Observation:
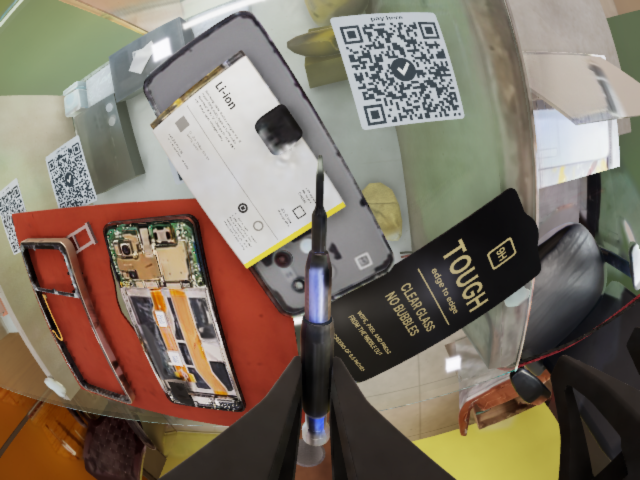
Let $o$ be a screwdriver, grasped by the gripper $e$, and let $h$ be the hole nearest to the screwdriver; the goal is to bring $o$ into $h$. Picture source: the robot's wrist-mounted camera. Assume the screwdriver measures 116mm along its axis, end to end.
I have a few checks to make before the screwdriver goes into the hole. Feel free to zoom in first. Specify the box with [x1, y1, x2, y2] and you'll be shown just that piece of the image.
[210, 320, 370, 480]
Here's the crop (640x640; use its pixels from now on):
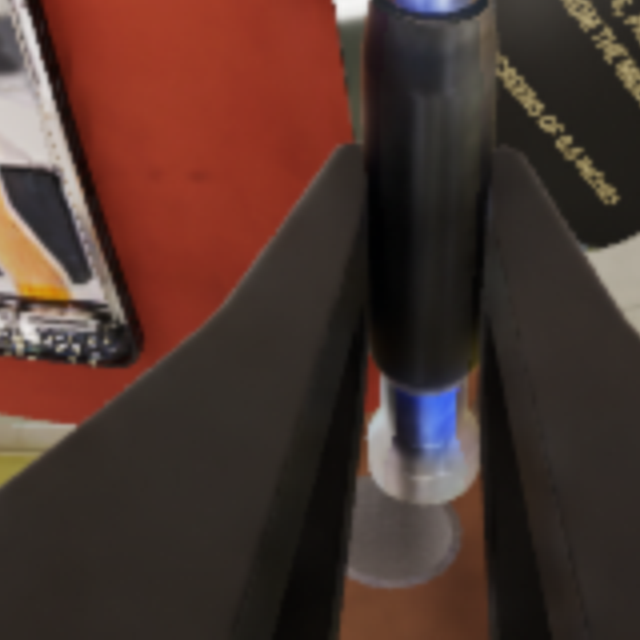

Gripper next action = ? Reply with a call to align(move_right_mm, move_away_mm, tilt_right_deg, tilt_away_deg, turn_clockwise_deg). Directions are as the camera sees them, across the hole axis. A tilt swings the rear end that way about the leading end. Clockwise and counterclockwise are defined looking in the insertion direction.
align(-3.4, 5.5, 3, -1, 0)

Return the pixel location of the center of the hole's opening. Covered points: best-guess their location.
(388, 529)

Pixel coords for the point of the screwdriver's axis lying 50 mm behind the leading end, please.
(427, 155)

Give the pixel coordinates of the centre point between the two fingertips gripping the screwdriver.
(428, 192)

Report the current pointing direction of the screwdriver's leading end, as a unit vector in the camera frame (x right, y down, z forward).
[-0.01, 0.95, 0.32]

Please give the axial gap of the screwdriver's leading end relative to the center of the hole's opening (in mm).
27 mm

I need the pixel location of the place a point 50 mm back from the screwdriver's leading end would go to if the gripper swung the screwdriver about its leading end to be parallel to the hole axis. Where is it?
(458, 161)

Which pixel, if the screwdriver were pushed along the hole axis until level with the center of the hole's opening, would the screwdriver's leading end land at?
(411, 565)
